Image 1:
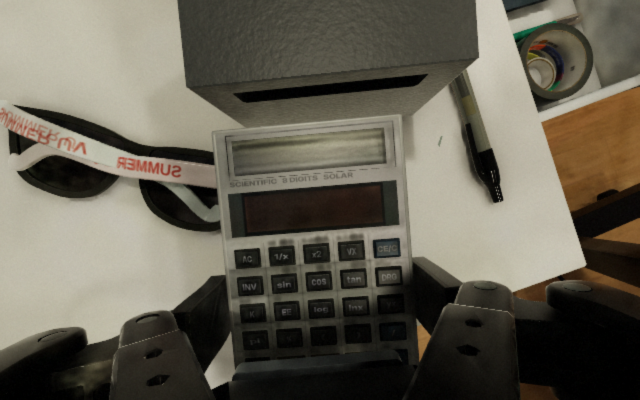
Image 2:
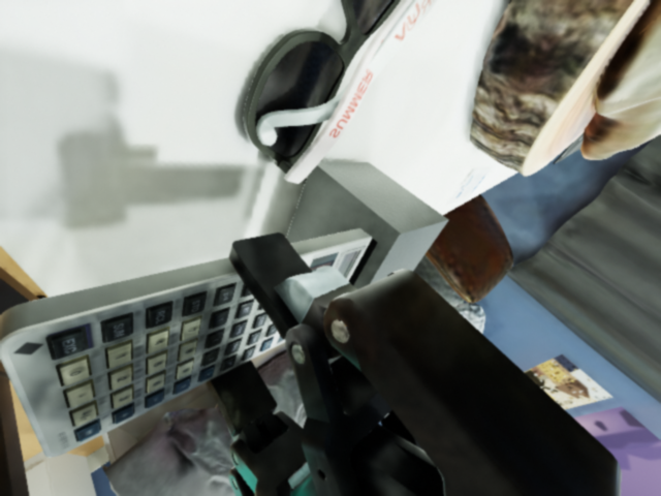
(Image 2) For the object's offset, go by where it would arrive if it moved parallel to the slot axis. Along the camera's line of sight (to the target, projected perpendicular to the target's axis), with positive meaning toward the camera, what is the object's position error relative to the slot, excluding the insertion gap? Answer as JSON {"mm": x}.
{"mm": 10.6}

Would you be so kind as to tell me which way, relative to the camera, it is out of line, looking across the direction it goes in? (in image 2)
Toward the camera

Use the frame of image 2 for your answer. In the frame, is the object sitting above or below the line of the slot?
Above
